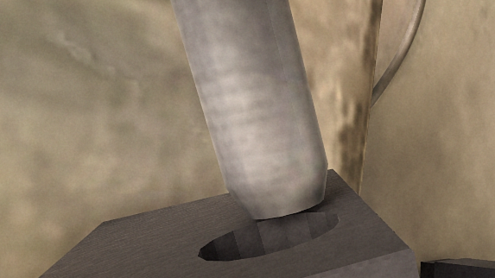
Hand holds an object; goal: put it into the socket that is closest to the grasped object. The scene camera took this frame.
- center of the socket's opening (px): (271,234)
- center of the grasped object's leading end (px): (286,207)
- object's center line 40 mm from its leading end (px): (240,34)
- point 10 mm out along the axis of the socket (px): (258,188)
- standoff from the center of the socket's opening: 1.2 mm
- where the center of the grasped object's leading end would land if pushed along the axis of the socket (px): (287,212)

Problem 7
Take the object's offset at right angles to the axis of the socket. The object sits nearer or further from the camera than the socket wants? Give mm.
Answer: Further, 17.5 mm.

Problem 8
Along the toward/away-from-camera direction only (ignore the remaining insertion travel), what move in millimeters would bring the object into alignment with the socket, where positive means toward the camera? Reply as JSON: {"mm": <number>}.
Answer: {"mm": 17.5}
